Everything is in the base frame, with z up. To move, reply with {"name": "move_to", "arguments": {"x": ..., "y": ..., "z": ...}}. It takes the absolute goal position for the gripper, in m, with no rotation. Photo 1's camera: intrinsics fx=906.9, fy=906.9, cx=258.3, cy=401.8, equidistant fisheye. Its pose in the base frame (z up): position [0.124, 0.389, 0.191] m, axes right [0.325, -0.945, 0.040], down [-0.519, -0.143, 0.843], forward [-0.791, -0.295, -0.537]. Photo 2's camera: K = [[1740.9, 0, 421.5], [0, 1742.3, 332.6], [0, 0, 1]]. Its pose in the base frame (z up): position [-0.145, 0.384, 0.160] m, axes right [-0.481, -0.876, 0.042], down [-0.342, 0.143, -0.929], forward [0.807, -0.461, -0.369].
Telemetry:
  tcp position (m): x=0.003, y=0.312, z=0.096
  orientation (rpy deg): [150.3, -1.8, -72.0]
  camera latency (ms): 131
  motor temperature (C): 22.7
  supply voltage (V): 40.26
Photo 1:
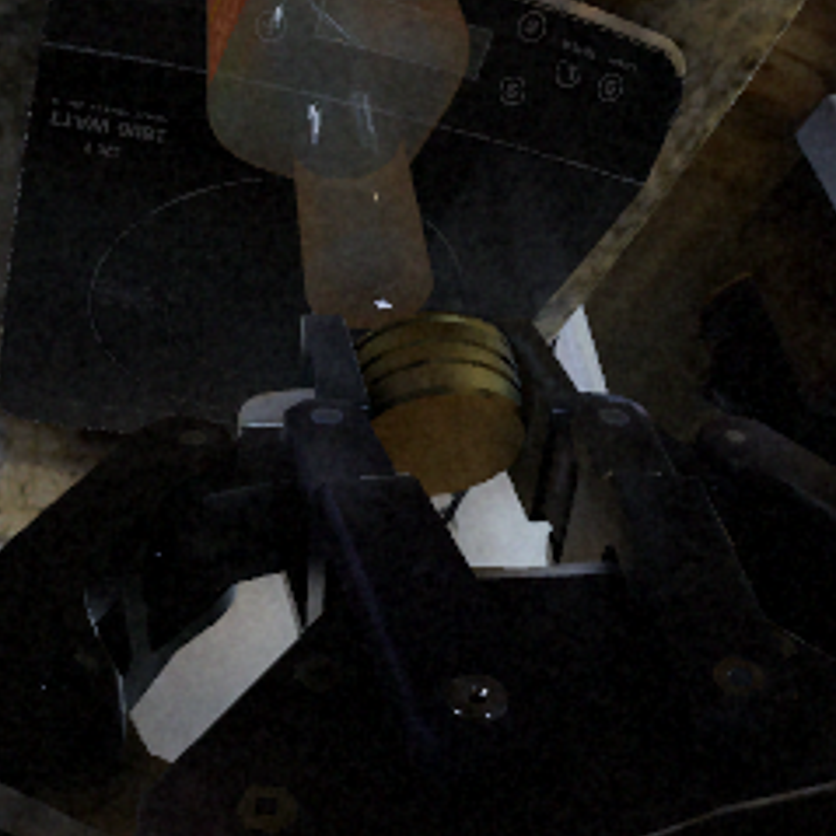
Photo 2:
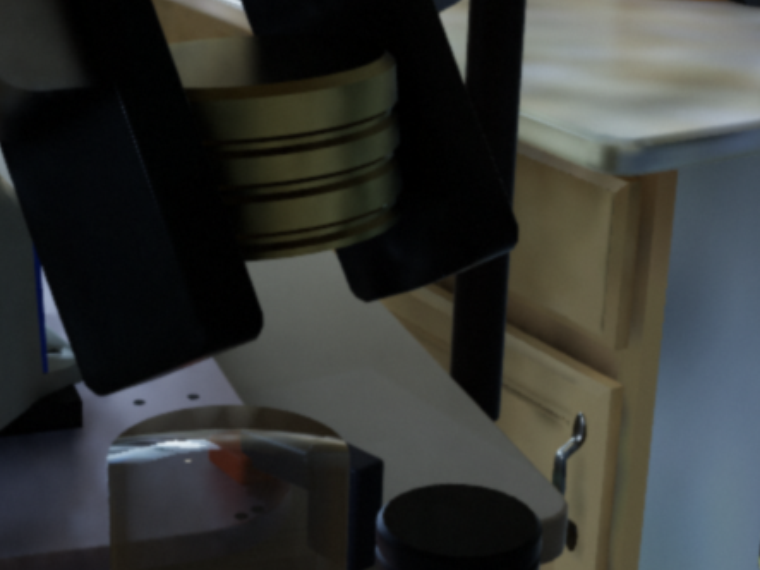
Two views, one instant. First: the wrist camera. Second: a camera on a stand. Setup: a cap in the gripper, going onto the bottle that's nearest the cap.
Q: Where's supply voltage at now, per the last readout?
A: 40.26 V
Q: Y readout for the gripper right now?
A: 0.312 m
